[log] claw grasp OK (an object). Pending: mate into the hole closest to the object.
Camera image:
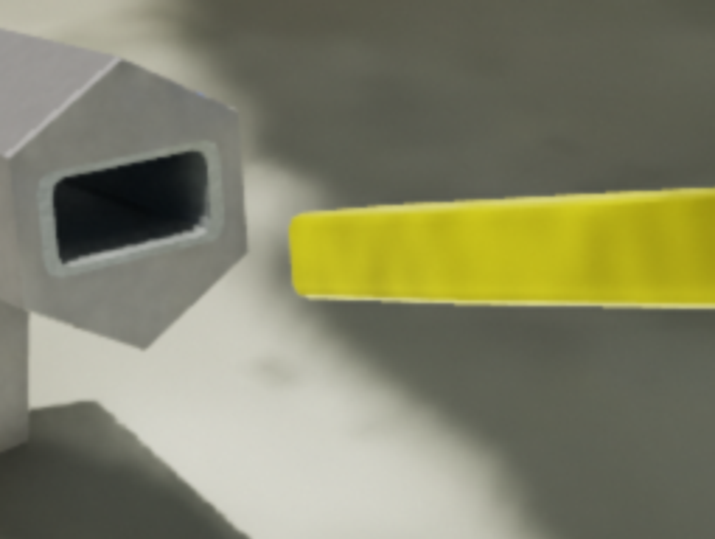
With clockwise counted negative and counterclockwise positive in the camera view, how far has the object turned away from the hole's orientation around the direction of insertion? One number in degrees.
-7°
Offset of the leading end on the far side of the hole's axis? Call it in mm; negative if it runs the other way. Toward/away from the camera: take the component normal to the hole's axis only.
+5
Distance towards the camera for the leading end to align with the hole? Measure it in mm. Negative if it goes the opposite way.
+5
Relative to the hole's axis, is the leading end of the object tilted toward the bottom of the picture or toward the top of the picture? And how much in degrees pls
Down, 11 degrees
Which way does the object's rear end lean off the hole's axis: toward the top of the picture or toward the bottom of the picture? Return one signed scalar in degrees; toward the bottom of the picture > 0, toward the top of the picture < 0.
-11
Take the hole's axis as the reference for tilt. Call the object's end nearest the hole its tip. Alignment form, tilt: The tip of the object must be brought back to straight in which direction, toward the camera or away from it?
The tip must be brought back 5° toward the camera.
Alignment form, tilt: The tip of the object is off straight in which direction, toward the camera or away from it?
The tip is off straight by 5° away from the camera.
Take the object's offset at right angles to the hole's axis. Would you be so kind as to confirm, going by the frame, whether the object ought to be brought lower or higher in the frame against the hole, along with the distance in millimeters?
Lower, 2 mm
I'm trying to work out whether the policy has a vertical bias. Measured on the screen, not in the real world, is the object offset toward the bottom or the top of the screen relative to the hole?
Top
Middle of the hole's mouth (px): (133, 207)
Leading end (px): (340, 250)
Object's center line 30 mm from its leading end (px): (629, 245)
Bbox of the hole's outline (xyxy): [50, 147, 212, 269]
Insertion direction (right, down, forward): [-0.52, -0.17, 0.84]
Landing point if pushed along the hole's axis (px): (192, 199)
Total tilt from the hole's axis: 12 degrees
